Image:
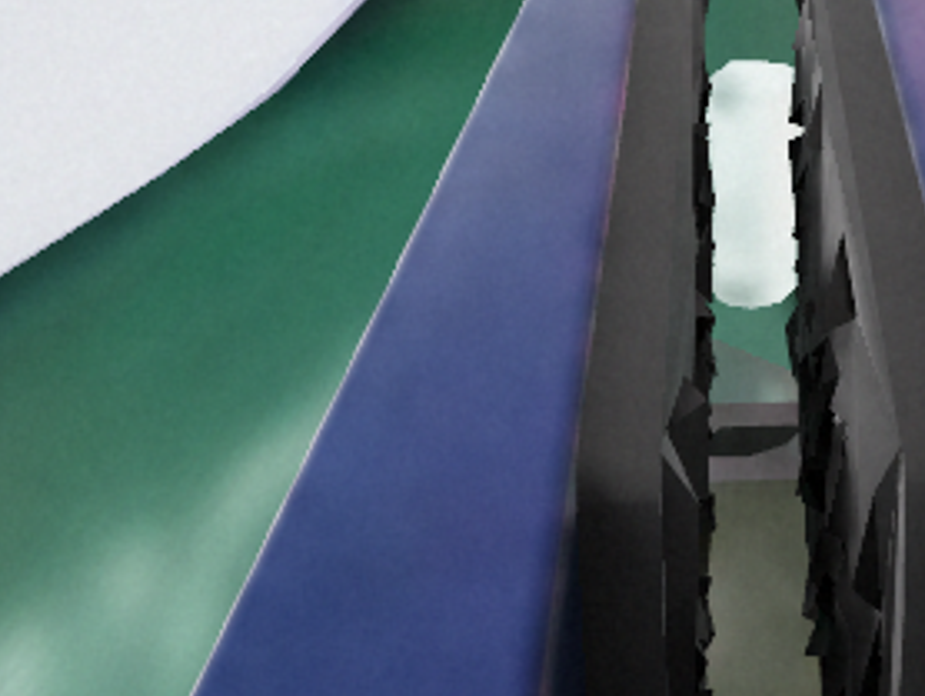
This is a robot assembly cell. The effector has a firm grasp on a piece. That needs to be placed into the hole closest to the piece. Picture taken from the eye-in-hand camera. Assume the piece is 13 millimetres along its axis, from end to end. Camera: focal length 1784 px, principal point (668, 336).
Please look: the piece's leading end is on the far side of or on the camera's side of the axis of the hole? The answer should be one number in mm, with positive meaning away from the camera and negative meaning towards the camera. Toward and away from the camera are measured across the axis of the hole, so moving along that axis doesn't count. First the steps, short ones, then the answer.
Leading end at (757, 301), hole at (754, 441)
Gap along the axis ≈ 9.6 mm
Pushed straight in, it lands at (757, 457)
Its miss has a component of 16.2 px towards the camera
Scale that way ≈ 9.14 px/mm
Offset = 16.2 / 9.14 = 1.8 mm
Answer: -1.8
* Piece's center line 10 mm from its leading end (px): (756, 123)
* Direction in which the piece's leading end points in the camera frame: [0.02, 0.88, 0.47]
